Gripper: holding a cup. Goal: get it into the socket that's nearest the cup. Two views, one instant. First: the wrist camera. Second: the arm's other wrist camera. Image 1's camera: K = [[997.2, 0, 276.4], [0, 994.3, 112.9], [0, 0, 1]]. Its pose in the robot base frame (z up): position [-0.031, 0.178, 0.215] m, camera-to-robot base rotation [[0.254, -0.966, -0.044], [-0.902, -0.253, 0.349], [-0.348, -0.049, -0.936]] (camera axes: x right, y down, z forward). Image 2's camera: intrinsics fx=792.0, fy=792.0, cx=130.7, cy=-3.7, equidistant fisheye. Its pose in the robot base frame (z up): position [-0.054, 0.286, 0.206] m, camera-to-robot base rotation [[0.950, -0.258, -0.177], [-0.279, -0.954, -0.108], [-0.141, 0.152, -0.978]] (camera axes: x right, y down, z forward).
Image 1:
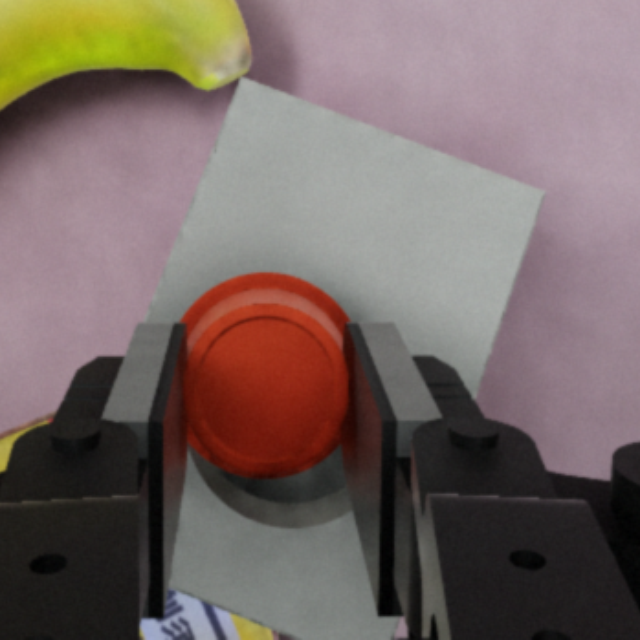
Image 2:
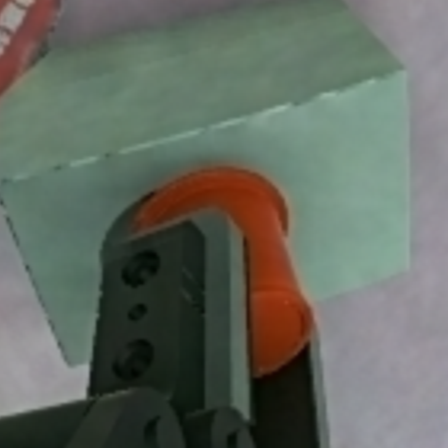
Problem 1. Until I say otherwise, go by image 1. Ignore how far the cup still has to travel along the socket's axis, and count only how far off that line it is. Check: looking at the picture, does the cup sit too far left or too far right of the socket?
Too far left

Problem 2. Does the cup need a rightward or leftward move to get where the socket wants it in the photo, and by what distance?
Rightward, 4 mm

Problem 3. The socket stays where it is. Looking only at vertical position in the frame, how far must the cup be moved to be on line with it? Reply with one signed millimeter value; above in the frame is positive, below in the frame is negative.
-7 mm

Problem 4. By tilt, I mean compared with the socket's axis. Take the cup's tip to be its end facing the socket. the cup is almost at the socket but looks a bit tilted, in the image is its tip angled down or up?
its tip is angled down.
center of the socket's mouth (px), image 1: (292, 413)
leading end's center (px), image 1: (265, 373)
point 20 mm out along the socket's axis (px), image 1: (296, 433)
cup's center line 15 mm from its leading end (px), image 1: (265, 380)
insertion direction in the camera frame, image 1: [-0.01, 0.16, 0.99]
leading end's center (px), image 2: (208, 232)
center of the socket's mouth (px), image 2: (186, 251)
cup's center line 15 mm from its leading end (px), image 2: (229, 284)
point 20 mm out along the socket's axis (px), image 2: (209, 322)
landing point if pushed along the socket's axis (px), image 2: (204, 221)
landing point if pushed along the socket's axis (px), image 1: (265, 371)

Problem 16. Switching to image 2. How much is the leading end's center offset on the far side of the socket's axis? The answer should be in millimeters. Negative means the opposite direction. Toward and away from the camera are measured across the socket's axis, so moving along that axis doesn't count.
-6

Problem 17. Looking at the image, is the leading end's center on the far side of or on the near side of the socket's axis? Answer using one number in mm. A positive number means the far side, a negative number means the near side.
-6
